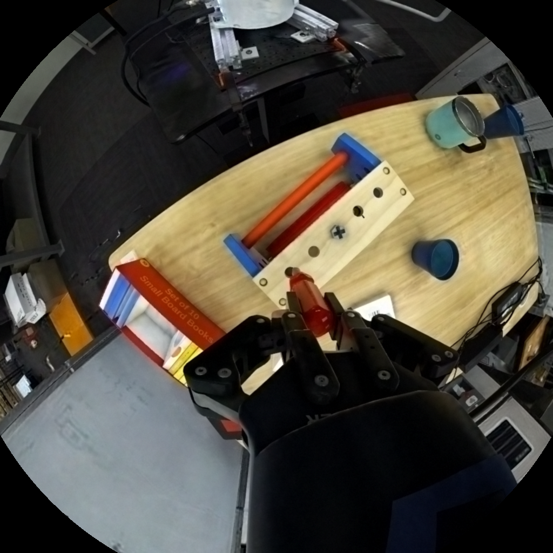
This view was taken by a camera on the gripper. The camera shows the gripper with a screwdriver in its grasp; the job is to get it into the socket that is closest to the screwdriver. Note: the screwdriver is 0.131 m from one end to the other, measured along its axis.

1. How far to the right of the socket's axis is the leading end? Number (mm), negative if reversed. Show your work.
Leading end at [294, 268], socket at [290, 272]
Gap along the axis ≈ 16.3 mm
Pushed straight in, it lands at [294, 266]
Its miss has a component of 3.5 px to the right
Scale that way ≈ 0.78 px/mm
Offset = 3.5 / 0.78 = 4.5 mm
Answer: 4.5
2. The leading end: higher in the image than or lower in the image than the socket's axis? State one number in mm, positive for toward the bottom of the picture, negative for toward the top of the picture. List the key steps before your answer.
Leading end at [294, 268], socket at [290, 272]
Gap along the axis ≈ 16.3 mm
Pushed straight in, it lands at [294, 266]
Its miss has a component of 6.3 px toward the top of the picture
Scale that way ≈ 0.76 px/mm
Offset = 6.3 / 0.76 = 8.3 mm
Answer: -8.3
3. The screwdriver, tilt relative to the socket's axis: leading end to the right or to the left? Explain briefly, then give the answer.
Leading end at [294, 268]
50 mm back along its center line: [300, 282]
If it were straight, that would be at [297, 278]
The difference has a component of 2.8 px to the right
At about 1.0 px/mm, that's 2.8 / 1.0 = 2.8 mm
Its tail end leans asin(2.8 / 50) = 3° that way, so its leading end points to the left
Answer: left
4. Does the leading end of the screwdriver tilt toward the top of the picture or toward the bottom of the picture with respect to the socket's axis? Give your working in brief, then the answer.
Leading end at [294, 268]
50 mm back along its center line: [300, 282]
If it were straight, that would be at [297, 278]
The difference has a component of 4.3 px toward the bottom of the picture
At about 0.98 px/mm, that's 4.3 / 0.98 = 4.4 mm
Its tail end leans asin(4.4 / 50) = 5° that way, so its leading end points toward the top of the picture
Answer: up
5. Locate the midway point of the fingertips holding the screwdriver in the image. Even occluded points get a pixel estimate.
[309, 302]
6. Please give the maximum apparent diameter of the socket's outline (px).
11
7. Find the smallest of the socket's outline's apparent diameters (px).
11
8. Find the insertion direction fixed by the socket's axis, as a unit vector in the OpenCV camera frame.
[0.02, -0.23, 0.97]
